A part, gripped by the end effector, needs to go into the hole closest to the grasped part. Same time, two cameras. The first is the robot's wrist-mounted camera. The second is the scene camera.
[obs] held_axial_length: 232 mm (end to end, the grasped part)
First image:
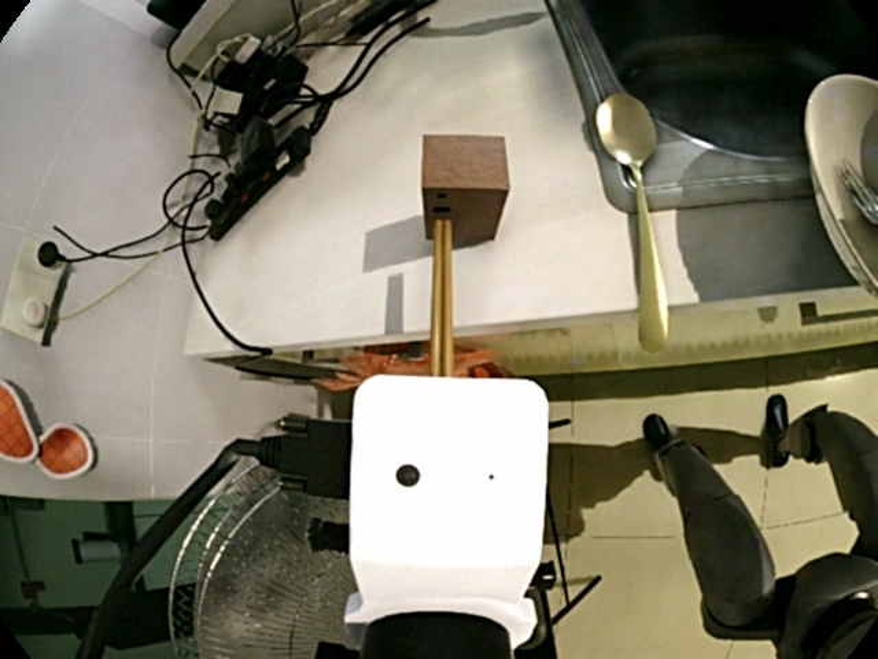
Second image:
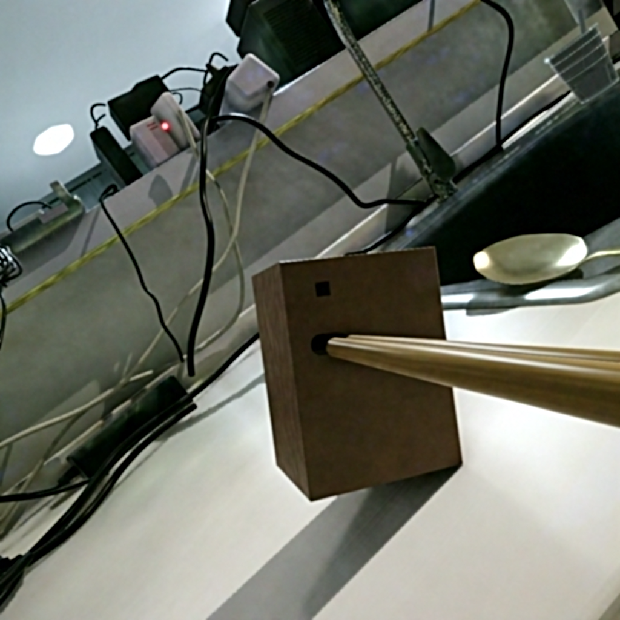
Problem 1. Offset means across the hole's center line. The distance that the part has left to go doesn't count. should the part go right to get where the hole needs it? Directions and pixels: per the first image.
no

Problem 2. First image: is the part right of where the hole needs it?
yes
